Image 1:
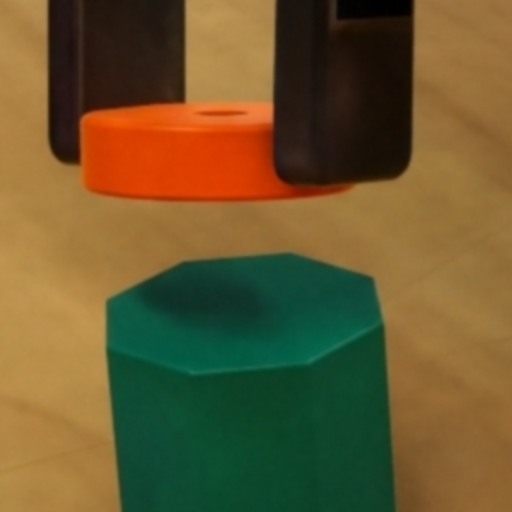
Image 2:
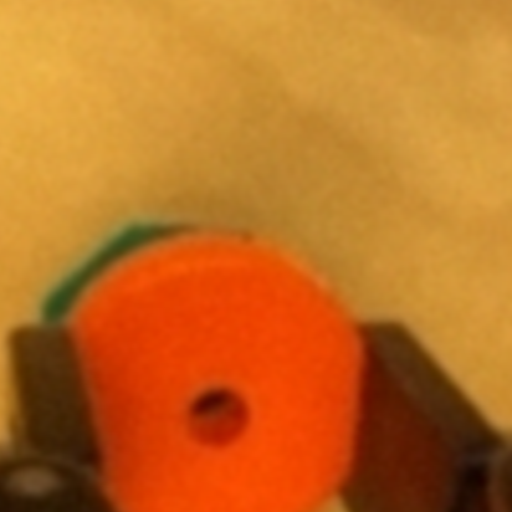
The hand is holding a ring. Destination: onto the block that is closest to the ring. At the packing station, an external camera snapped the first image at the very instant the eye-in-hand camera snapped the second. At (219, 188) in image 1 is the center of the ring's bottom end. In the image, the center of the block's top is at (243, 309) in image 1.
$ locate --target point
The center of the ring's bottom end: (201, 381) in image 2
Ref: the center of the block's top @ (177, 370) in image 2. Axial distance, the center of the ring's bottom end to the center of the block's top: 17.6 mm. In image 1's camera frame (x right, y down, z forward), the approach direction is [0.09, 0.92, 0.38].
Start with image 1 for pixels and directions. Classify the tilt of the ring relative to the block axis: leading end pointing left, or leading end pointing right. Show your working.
Leading end at (219, 188)
10 mm back along its center line: (219, 113)
If it were straight, that would be at (214, 118)
The difference has a component of 5.4 px right
At about 7.53 px/mm, that's 5.4 / 7.53 = 0.7 mm
Its tail end leans asin(0.7 / 10) = 4° that way, so its leading end points left
Answer: left
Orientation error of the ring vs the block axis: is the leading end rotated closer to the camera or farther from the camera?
closer
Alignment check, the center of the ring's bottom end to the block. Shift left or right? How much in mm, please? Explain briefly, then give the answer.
Leading end at (219, 188), block at (243, 309)
Gap along the axis ≈ 17.6 mm
Pushed straight on, it lands at (229, 308)
Its miss has a component of 13.3 px left
Scale that way ≈ 7.4 px/mm
Offset = 13.3 / 7.4 = 1.8 mm
Answer: right, 1.8 mm
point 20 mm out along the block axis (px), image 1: (232, 172)
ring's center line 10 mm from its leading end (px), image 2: (218, 415)
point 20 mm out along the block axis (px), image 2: (187, 389)
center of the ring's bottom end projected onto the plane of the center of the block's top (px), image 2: (191, 365)
